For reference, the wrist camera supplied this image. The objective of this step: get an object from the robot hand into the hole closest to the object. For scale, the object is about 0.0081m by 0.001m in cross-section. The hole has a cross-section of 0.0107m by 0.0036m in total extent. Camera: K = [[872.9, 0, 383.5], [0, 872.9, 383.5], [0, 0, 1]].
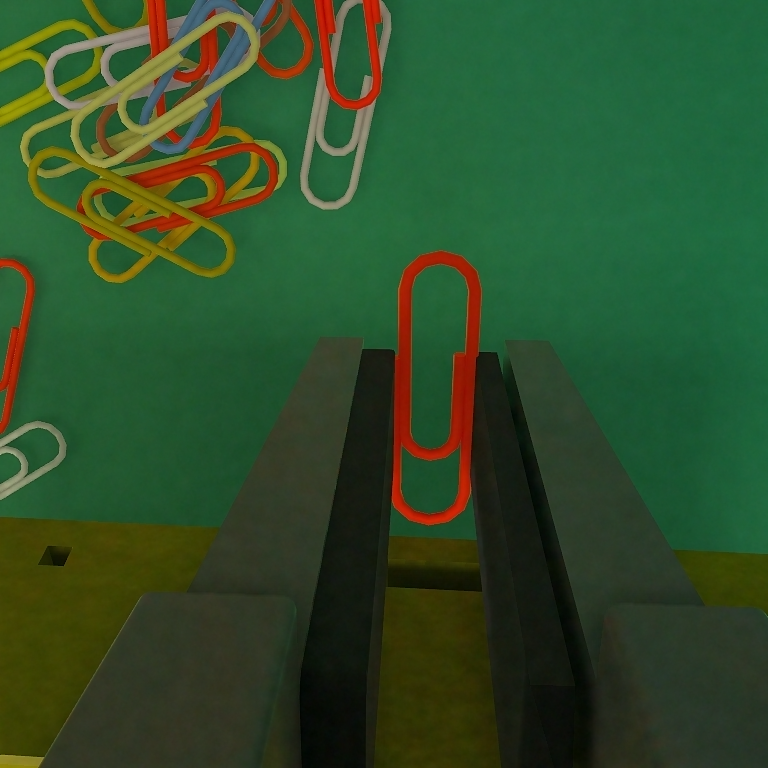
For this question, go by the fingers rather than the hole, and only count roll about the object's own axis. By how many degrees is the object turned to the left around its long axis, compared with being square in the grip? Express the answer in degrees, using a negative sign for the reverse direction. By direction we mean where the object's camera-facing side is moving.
+1
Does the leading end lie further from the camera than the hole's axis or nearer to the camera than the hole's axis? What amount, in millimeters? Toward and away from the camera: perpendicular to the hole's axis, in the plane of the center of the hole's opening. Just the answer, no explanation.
3.9 mm further
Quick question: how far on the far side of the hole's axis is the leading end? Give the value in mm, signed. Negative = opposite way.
+3.9
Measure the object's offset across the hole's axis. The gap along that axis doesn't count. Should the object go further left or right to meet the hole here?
right
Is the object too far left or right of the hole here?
left
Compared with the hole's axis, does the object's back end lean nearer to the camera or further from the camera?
Further
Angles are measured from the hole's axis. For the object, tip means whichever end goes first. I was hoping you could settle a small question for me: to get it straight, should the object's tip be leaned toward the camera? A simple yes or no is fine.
No
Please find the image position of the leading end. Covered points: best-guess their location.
[428, 524]
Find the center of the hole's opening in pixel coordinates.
[438, 575]
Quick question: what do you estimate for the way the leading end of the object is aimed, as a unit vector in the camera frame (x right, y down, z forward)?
[0.00, 0.92, 0.40]
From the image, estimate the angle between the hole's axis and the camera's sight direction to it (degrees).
43
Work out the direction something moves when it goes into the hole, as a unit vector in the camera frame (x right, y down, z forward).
[-0.01, 0.82, 0.58]
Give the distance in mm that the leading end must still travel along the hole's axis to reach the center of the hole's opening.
2.8 mm
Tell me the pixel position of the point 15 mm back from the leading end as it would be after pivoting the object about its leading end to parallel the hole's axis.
[435, 402]
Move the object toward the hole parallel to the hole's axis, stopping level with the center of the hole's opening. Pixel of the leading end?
[427, 544]
